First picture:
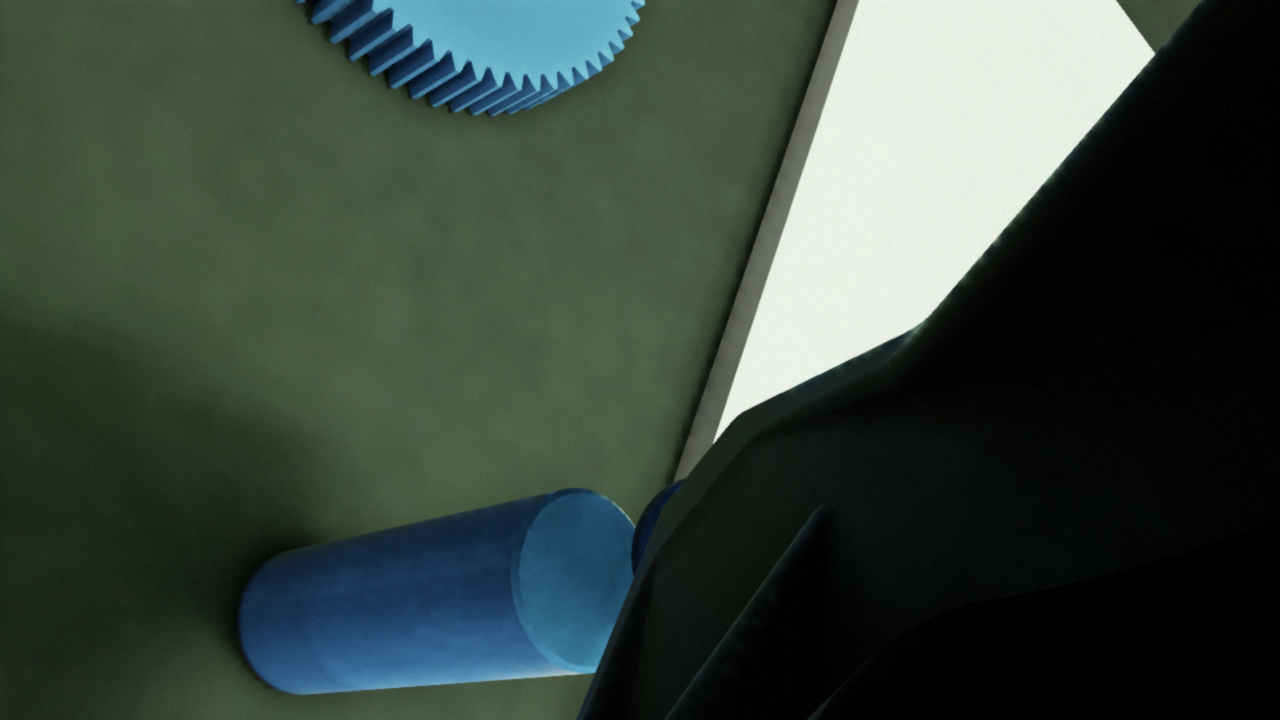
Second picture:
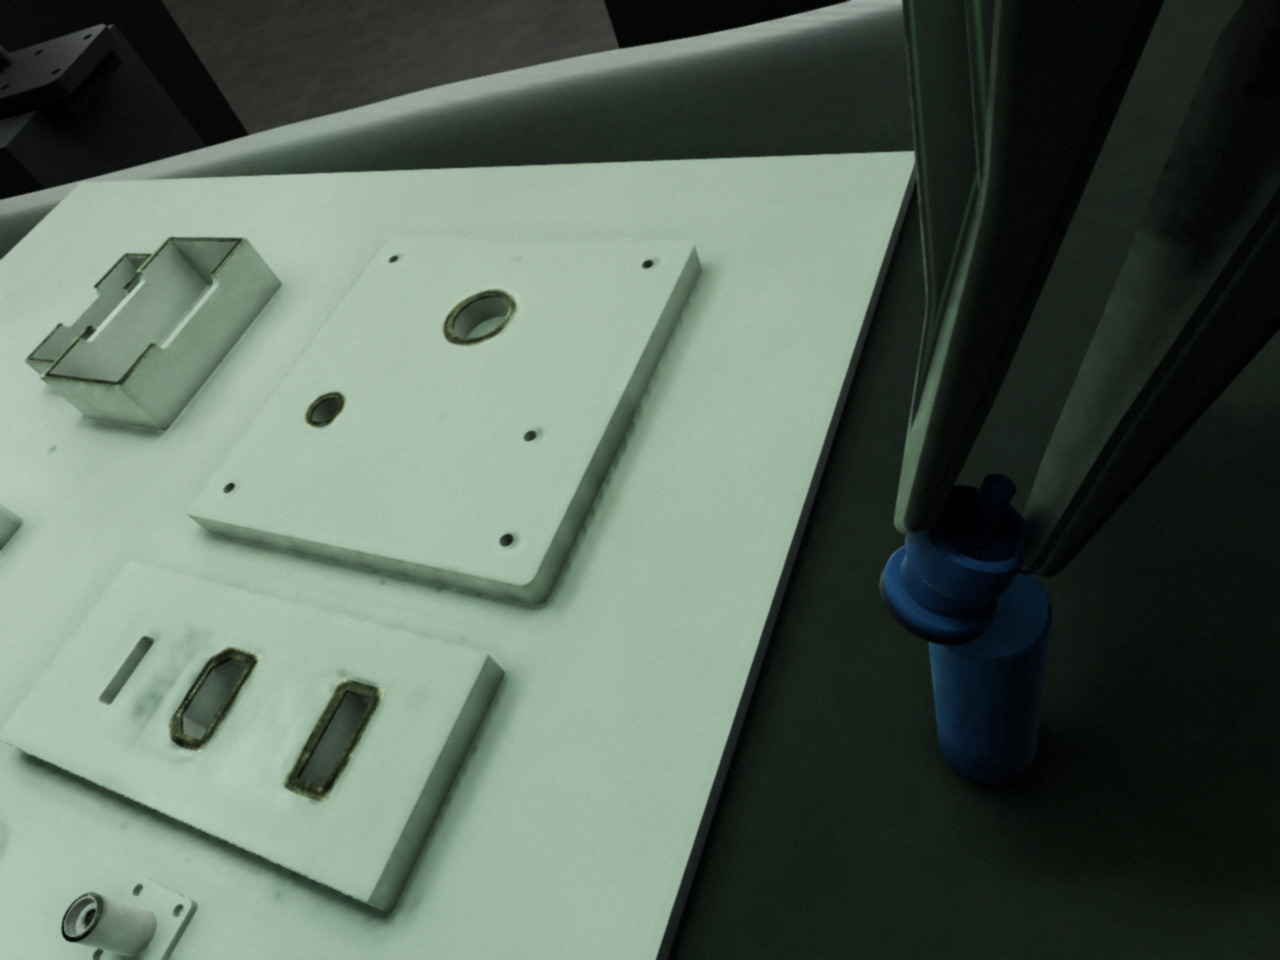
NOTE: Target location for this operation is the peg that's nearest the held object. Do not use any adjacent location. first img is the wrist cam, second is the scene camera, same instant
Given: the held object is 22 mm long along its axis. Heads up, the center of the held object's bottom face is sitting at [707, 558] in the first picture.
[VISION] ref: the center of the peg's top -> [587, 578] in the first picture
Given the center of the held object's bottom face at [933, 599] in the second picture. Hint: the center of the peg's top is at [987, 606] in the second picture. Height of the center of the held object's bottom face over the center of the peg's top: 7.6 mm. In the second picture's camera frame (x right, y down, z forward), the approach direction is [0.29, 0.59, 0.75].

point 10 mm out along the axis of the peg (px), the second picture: [987, 568]
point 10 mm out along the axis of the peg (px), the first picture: [667, 566]
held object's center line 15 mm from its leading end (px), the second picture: [976, 524]
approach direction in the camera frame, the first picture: [-0.68, 0.21, 0.71]
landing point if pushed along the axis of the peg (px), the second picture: [936, 626]
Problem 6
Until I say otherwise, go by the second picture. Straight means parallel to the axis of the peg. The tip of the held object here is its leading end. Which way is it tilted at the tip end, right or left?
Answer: left
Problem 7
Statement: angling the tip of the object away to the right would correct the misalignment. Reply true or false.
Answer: true
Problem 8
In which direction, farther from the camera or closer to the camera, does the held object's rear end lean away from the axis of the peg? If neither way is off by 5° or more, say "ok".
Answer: farther
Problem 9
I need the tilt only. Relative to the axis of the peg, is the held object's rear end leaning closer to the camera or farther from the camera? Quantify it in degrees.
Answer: 9° farther
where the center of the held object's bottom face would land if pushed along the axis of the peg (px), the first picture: [647, 567]
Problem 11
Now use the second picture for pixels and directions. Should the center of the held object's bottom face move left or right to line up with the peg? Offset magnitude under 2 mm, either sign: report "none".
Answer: right
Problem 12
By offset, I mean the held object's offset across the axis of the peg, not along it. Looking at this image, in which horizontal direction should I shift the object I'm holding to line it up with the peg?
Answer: To the right.
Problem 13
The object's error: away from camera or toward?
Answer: Toward the camera.
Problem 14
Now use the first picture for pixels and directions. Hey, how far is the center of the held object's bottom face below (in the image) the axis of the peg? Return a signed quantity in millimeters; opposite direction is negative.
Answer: -0.2
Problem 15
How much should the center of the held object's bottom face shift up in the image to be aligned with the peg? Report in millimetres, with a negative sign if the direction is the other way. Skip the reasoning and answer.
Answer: -0.2
